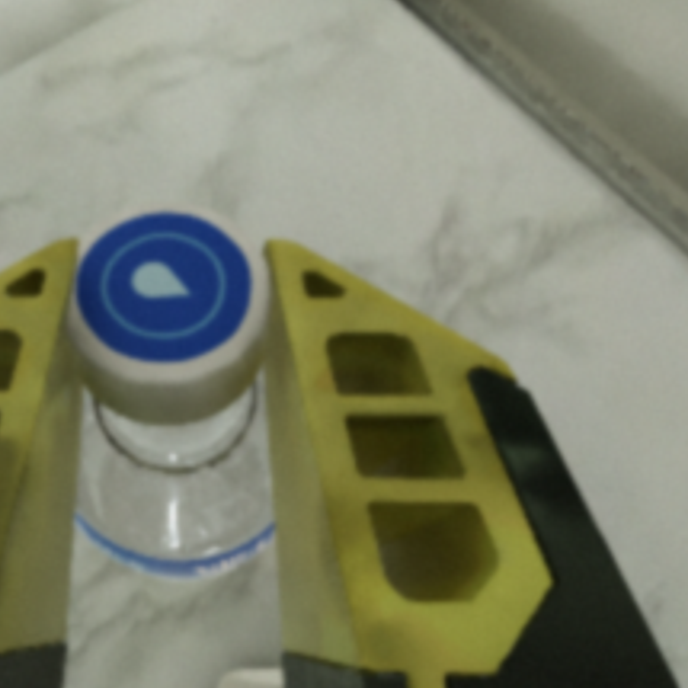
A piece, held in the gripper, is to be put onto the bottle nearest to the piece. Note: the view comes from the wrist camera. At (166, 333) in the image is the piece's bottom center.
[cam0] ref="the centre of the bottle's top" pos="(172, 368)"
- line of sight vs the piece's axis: 27°
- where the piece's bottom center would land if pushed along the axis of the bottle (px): (168, 353)
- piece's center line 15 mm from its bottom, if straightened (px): (163, 297)
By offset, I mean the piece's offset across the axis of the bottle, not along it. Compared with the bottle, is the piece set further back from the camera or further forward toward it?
Further back
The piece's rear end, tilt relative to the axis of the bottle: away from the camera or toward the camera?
away
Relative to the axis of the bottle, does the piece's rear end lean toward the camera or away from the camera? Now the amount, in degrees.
away, 8°
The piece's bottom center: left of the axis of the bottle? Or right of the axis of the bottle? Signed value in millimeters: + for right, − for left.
0
